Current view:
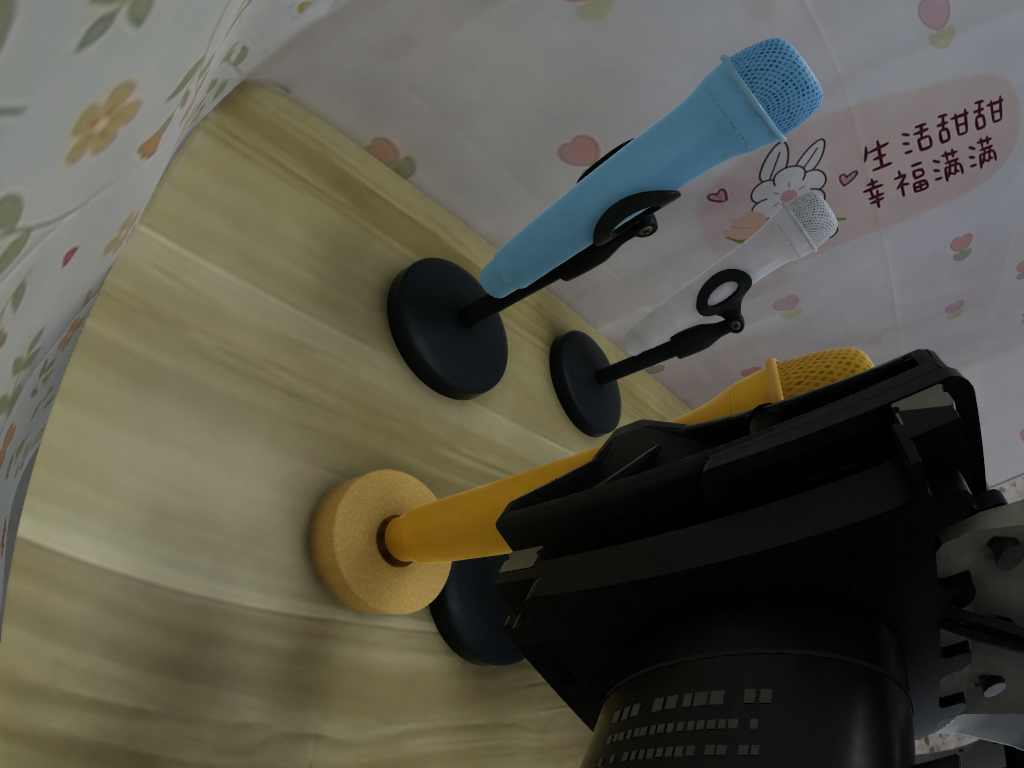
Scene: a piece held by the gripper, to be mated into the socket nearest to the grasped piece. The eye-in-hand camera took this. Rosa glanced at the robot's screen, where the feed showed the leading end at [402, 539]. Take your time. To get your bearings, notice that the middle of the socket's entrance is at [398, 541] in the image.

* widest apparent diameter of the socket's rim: 53 px
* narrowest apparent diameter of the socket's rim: 42 px
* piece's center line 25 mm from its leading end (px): [432, 533]
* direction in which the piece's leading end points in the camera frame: [-0.75, 0.34, 0.57]
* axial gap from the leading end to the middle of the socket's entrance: 0.0019 m
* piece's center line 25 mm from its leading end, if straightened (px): [432, 533]
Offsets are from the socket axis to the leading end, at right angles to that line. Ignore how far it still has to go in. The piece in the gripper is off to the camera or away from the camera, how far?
Away from the camera, 1.6 mm.
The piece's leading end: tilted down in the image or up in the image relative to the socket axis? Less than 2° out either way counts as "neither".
neither
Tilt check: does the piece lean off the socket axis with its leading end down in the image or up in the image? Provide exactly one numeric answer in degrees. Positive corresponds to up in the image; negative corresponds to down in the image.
-0.8
